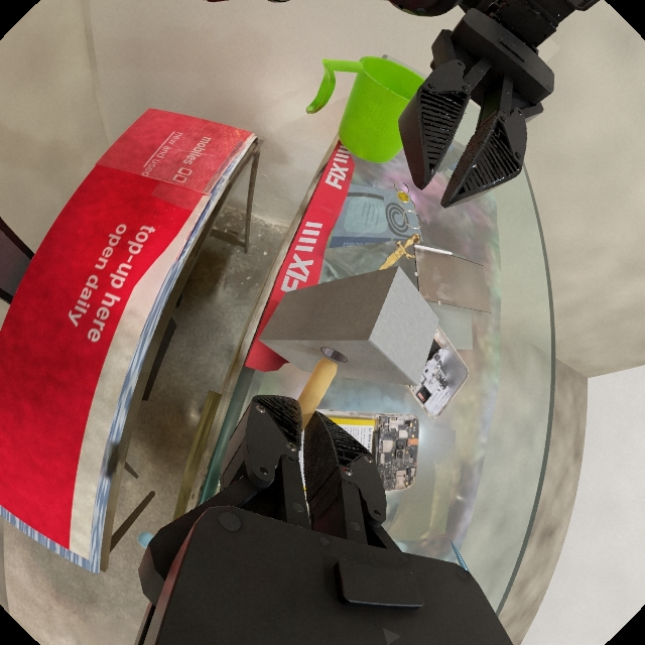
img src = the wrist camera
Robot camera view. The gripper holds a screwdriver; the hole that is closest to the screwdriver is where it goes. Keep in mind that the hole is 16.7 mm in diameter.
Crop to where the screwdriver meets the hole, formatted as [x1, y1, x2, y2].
[290, 340, 400, 450]
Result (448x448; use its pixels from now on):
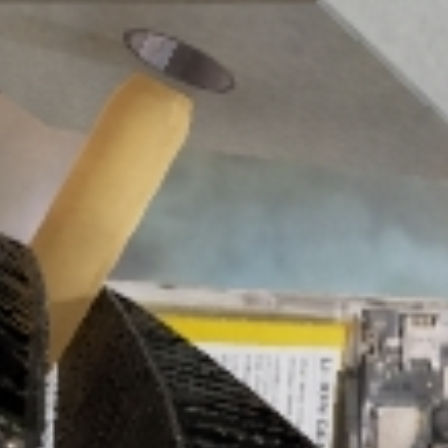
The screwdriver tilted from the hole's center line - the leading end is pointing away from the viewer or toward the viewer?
Toward
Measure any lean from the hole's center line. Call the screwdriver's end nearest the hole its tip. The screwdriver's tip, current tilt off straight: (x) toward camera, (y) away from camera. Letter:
x
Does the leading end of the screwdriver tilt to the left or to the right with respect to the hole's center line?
Right
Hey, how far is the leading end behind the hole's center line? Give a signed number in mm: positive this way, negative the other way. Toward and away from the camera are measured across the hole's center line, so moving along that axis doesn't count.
3.0
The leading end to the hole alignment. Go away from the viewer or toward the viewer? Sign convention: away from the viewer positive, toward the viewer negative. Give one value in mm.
-3.0
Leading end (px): (164,86)
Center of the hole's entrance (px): (178,61)
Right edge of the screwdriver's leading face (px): (196,103)
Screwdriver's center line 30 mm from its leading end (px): (71,255)
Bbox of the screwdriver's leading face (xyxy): [133, 69, 195, 103]
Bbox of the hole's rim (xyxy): [130, 33, 228, 88]
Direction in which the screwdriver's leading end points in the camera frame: [0.48, -0.87, 0.15]
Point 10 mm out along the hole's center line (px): (151,118)
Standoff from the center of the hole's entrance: 3.8 mm
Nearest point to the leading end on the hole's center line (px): (168,82)
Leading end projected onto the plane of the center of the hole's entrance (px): (174,65)
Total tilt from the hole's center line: 14.1°
